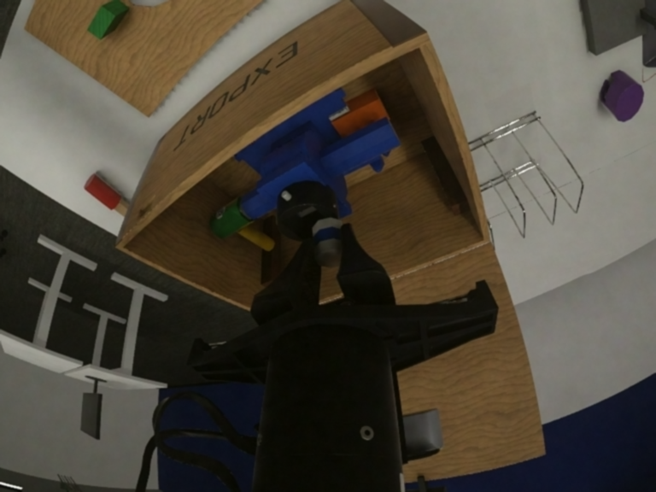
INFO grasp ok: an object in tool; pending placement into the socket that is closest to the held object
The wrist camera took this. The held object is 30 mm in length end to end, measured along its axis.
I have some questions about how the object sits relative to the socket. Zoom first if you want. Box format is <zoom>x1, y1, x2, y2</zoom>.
<zoom>240, 160, 390, 310</zoom>
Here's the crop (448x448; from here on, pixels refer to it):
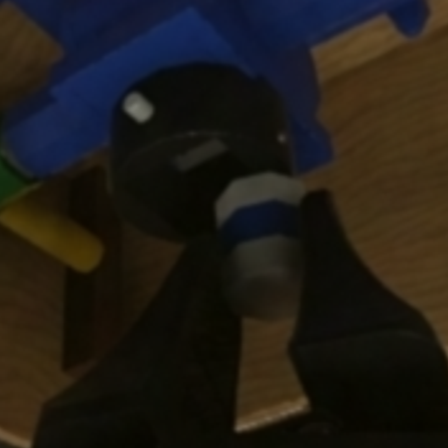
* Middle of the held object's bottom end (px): (263, 196)
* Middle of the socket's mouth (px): (202, 193)
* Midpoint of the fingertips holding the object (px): (270, 254)
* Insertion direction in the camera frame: [-0.09, -0.83, 0.56]

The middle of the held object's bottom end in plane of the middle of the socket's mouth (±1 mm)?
Yes
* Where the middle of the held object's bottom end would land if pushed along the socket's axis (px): (262, 194)

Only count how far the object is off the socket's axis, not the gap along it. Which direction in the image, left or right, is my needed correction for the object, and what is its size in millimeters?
Left, 15 mm

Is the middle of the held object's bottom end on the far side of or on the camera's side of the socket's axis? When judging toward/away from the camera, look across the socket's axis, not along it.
Far side
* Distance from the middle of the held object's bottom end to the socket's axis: 15 mm
